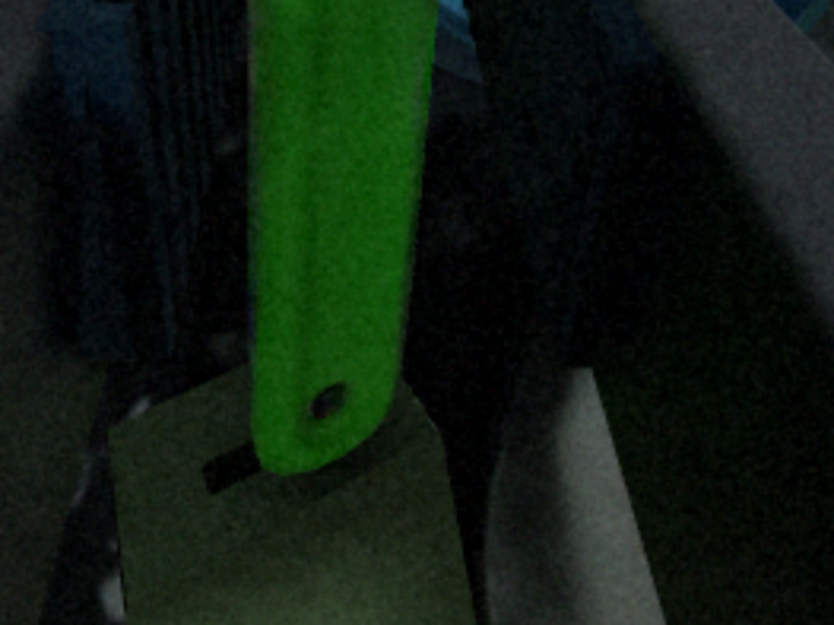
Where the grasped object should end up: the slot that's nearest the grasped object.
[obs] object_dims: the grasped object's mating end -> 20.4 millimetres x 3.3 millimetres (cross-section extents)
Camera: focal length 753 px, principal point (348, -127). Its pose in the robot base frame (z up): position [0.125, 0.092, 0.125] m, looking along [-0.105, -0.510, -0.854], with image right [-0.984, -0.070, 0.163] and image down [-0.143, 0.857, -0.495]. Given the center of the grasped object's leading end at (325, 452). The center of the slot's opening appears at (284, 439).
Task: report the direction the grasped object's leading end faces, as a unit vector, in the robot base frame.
[-0.12, 0.64, -0.76]

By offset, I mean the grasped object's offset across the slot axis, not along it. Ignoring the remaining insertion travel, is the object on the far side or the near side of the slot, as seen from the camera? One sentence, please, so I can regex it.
It is on the near side.
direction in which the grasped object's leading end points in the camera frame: [-0.05, 0.94, 0.33]

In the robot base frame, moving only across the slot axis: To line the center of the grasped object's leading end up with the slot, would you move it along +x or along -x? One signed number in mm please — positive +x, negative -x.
+5.7

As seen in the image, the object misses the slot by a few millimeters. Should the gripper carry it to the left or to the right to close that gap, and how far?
To the left, 5.0 mm

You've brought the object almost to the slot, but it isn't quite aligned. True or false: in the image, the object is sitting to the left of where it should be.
False

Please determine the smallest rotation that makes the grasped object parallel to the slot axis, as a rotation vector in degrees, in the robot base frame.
[12, 10, 7]

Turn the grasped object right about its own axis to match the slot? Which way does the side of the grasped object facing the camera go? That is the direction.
no
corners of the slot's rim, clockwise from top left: (200, 465), (350, 388), (365, 414), (208, 497)
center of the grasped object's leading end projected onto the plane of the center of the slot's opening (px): (329, 471)
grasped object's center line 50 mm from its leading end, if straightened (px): (249, 90)

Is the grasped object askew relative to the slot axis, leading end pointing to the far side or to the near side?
far side

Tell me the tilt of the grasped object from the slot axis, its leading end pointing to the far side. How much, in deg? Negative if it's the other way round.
+14
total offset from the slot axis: 8.7 mm
